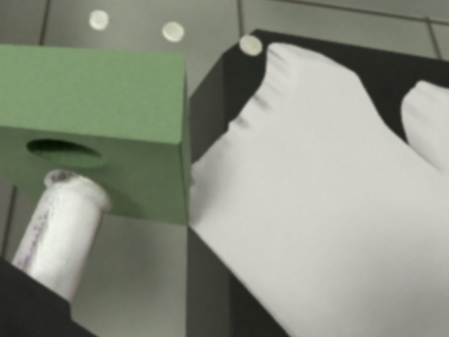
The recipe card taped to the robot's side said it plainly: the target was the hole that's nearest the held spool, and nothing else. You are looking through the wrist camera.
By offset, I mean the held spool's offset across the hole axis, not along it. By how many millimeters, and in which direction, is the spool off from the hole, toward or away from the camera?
14.3 mm away from the camera
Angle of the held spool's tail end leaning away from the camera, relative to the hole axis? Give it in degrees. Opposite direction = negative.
-3
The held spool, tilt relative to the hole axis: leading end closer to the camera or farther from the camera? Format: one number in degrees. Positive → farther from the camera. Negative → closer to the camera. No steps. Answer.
3
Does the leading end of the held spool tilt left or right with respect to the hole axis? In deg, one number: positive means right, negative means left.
13
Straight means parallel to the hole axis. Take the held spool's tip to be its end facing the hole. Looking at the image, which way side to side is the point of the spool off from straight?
Right
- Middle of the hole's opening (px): [65, 154]
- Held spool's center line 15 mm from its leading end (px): [61, 235]
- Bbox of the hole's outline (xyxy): [26, 139, 106, 167]
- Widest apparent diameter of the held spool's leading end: 72 px
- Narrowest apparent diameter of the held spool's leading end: 21 px
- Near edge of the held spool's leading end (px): [83, 175]
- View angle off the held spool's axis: 74°
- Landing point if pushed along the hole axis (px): [83, 171]
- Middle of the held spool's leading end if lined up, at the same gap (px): [62, 170]
